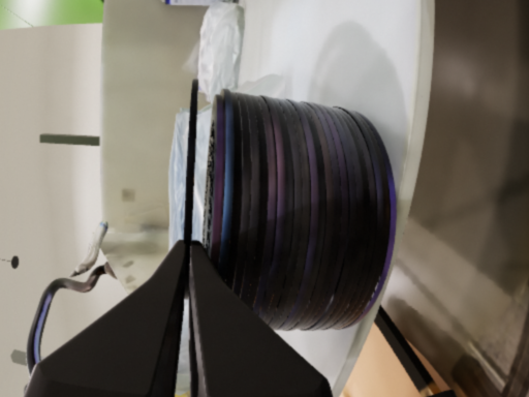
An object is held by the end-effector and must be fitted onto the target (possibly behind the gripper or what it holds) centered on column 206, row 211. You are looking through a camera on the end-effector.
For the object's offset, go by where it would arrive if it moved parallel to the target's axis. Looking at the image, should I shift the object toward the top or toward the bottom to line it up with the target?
Shift it toward the bottom of the image.

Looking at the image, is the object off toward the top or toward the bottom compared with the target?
It's off toward the top of the image.

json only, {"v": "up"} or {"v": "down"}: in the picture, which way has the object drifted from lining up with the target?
{"v": "up"}
